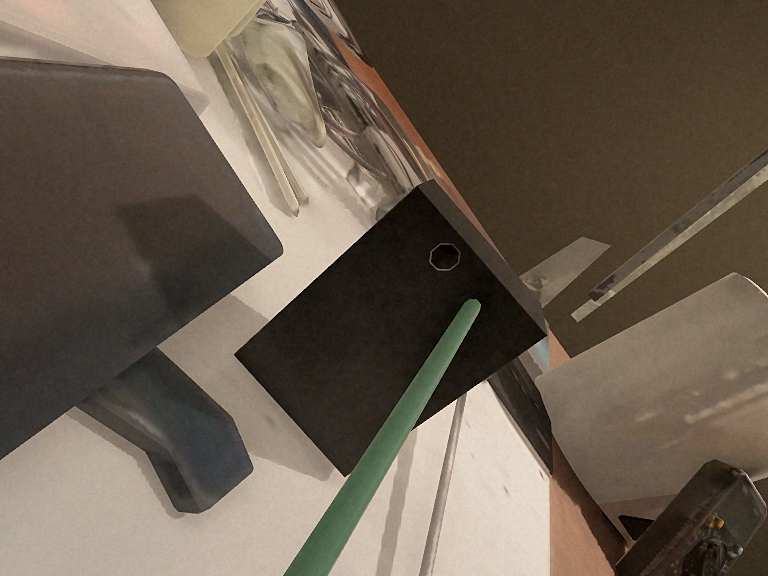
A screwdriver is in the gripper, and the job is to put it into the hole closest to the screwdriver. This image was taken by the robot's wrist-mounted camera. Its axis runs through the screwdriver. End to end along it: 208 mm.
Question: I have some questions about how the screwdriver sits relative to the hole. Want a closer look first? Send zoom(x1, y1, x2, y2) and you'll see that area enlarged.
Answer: zoom(410, 230, 590, 410)
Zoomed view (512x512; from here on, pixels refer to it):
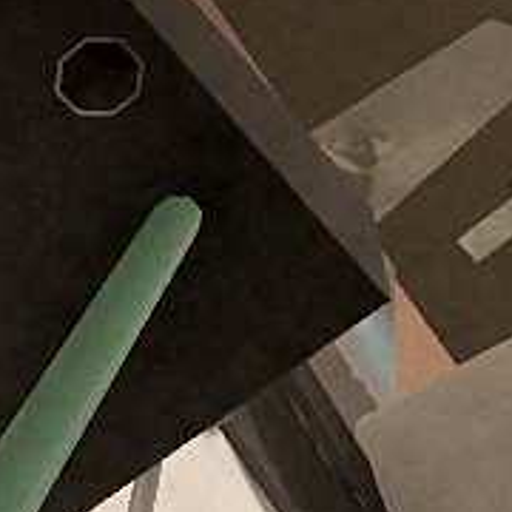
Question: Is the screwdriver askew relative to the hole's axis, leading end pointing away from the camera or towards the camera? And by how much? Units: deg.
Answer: Towards, 10 degrees
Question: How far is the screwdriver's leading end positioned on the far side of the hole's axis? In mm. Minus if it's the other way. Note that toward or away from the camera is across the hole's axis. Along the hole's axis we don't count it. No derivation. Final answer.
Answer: 10.1
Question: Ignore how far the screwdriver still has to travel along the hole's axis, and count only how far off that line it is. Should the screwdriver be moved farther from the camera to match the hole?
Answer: No
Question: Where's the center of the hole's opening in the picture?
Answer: (99, 77)
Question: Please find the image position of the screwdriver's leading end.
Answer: (177, 217)
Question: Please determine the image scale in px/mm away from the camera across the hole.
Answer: 9.4
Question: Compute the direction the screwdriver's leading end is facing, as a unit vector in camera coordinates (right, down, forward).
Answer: [0.39, -0.36, 0.85]
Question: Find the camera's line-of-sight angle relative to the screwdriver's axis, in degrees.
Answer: 27 degrees
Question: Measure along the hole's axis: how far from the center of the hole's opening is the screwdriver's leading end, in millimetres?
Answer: Unclear when looking along the axis: probably 0 to 11 mm. A side view would settle it.
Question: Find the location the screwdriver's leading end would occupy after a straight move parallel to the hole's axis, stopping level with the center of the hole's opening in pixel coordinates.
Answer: (179, 207)
